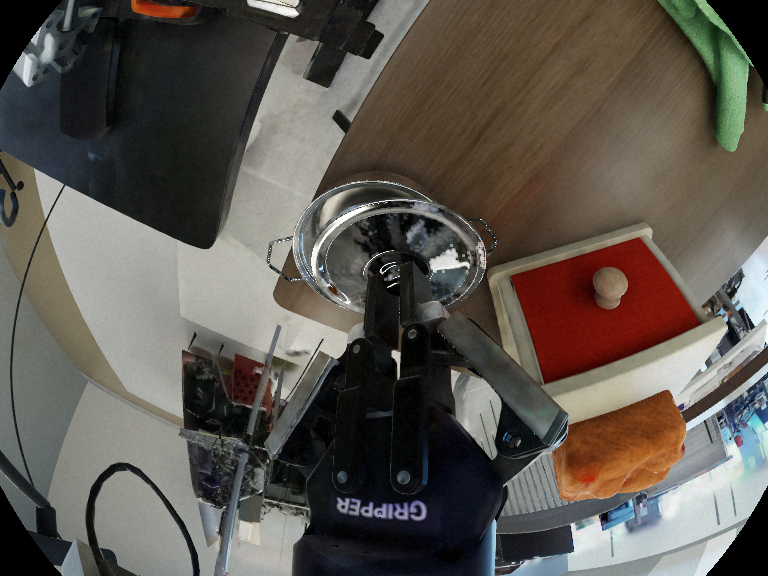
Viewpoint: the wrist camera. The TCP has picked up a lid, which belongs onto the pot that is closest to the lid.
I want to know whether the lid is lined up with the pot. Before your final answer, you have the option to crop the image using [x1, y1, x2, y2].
[170, 50, 600, 480]
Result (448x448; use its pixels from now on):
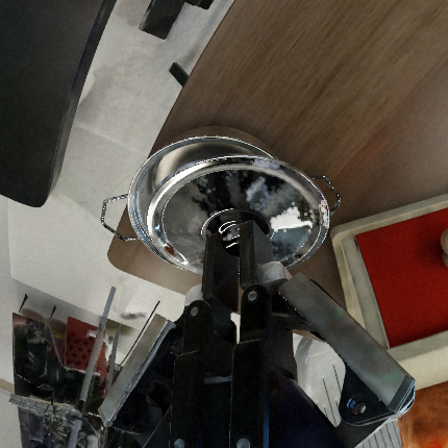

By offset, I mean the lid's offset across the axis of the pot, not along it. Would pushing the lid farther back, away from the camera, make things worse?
No

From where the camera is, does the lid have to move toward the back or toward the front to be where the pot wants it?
back

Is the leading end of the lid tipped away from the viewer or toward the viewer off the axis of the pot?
Toward

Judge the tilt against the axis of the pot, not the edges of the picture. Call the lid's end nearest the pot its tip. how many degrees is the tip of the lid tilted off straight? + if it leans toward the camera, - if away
+8°

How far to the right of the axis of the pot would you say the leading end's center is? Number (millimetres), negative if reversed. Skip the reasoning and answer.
13.5

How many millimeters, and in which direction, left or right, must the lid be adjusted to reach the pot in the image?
13.5 mm, left

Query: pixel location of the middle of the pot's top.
(213, 217)

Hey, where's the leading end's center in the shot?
(237, 228)

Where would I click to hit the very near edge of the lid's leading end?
(245, 151)

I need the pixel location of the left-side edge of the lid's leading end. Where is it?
(146, 224)

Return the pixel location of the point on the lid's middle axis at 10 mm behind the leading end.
(237, 243)

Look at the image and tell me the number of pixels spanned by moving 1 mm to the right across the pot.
1.8

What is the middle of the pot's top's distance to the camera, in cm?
17.4 cm

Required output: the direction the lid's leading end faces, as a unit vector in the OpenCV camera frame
[0.03, -0.79, 0.61]

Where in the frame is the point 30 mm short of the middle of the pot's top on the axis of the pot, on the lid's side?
(209, 256)

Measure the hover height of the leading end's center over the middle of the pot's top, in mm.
9.9

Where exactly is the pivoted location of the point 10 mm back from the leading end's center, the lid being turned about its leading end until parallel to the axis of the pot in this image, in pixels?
(237, 241)

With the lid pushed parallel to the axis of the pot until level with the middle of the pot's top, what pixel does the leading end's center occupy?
(237, 216)
